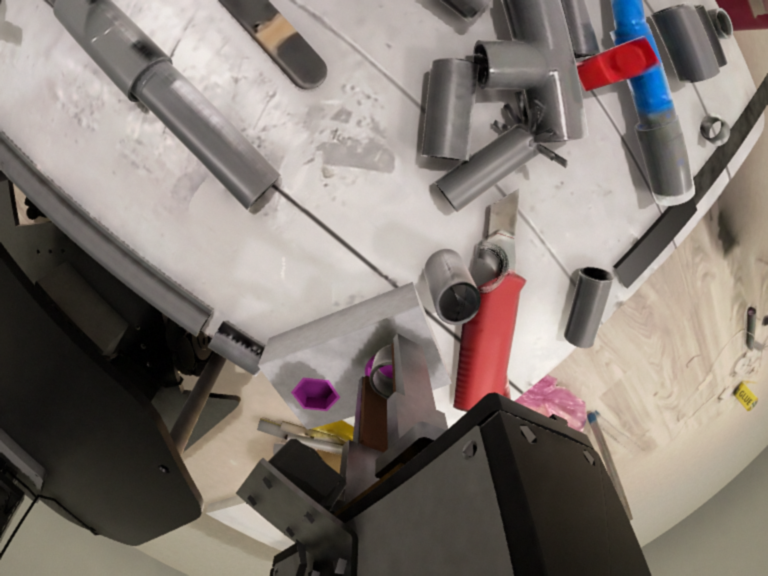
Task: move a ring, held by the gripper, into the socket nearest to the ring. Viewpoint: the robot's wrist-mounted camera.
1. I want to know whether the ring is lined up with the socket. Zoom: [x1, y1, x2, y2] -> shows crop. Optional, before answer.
[340, 300, 470, 430]
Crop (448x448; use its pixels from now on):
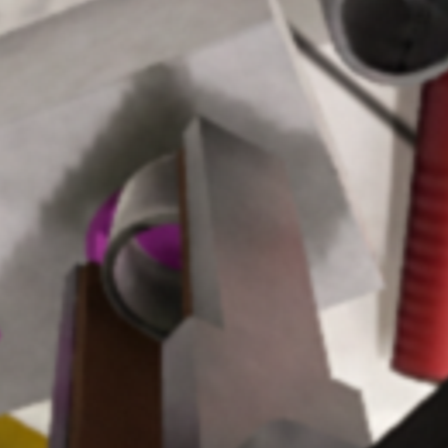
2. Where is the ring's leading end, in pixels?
[196, 217]
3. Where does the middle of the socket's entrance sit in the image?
[176, 240]
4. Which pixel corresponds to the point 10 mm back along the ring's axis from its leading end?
[187, 252]
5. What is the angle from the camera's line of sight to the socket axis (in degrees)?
39
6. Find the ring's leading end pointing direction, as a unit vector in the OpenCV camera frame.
[0.16, -0.37, 0.91]
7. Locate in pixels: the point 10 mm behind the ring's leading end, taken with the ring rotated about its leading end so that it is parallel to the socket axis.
[201, 255]
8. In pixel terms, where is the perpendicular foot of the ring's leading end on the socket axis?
[181, 286]
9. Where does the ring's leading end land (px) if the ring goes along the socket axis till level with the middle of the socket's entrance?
[190, 172]
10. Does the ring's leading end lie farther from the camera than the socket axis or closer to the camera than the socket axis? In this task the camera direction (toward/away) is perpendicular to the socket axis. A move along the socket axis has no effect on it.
closer
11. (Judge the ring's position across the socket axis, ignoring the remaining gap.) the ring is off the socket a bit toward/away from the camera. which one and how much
toward, 14.4 mm
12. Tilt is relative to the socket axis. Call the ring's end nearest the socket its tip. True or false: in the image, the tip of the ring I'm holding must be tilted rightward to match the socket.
False
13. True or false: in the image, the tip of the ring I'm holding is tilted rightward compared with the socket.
True
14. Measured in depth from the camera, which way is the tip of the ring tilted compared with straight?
Away from the camera
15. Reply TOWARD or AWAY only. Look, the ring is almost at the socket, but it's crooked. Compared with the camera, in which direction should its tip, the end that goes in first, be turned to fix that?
TOWARD
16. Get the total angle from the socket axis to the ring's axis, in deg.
13
